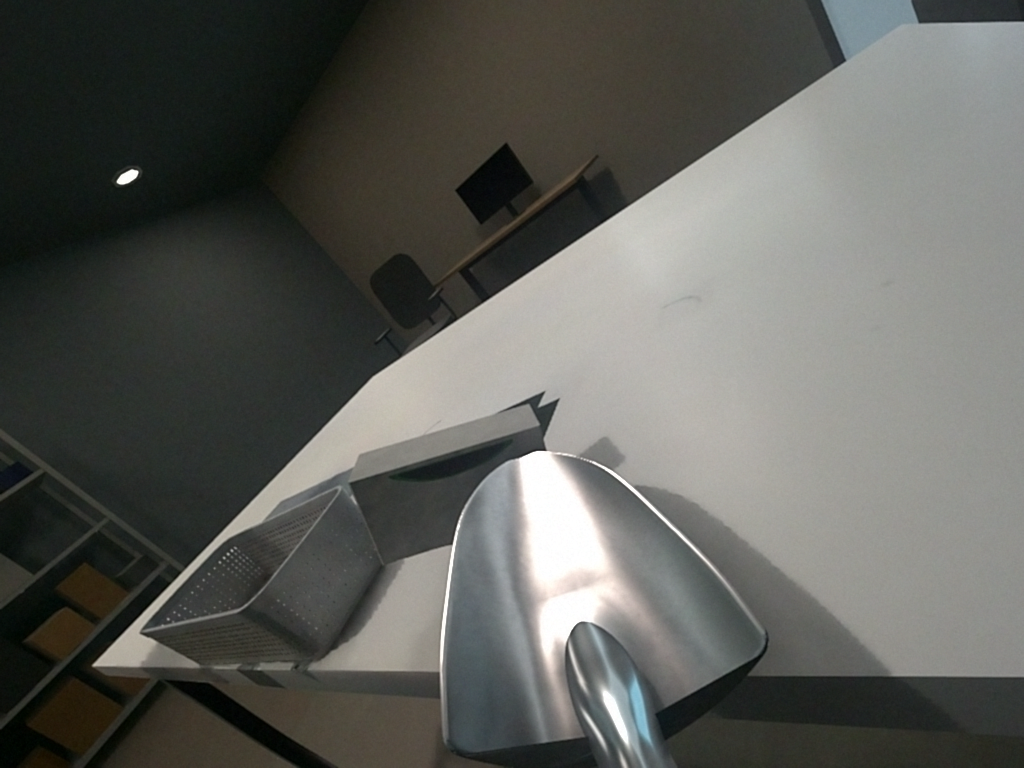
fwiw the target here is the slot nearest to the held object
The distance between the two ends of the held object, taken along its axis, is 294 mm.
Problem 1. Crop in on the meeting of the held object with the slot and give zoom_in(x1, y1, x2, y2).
zoom_in(270, 288, 750, 768)
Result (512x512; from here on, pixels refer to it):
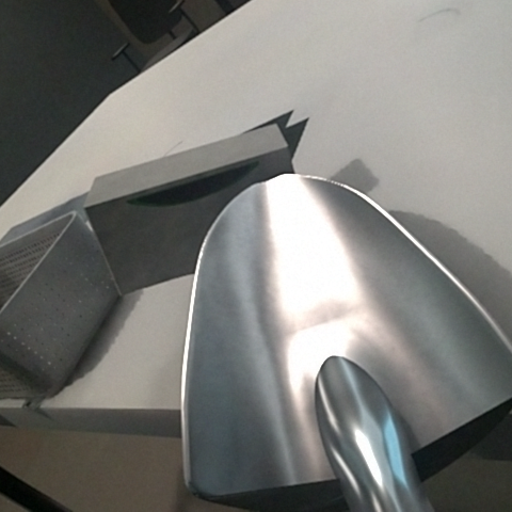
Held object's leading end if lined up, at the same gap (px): (196, 203)
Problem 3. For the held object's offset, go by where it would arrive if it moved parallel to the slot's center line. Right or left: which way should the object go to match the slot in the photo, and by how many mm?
Left, 33.5 mm
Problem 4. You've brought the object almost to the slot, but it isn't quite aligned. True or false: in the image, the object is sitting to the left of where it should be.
False
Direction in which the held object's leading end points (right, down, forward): [-0.15, -0.30, 0.94]
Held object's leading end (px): (268, 180)
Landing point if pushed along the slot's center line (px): (264, 167)
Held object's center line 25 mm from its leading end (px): (278, 208)
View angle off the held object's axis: 28°
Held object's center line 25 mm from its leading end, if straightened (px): (278, 206)
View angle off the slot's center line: 26°
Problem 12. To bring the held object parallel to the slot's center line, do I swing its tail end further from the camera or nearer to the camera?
Nearer
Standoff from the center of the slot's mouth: 13.6 mm
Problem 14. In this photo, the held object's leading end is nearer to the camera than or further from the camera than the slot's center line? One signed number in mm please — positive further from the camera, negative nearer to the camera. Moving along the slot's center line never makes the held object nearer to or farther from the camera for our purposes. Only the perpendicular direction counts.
-4.3
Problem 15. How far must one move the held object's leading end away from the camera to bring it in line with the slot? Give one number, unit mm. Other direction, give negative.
+4.3
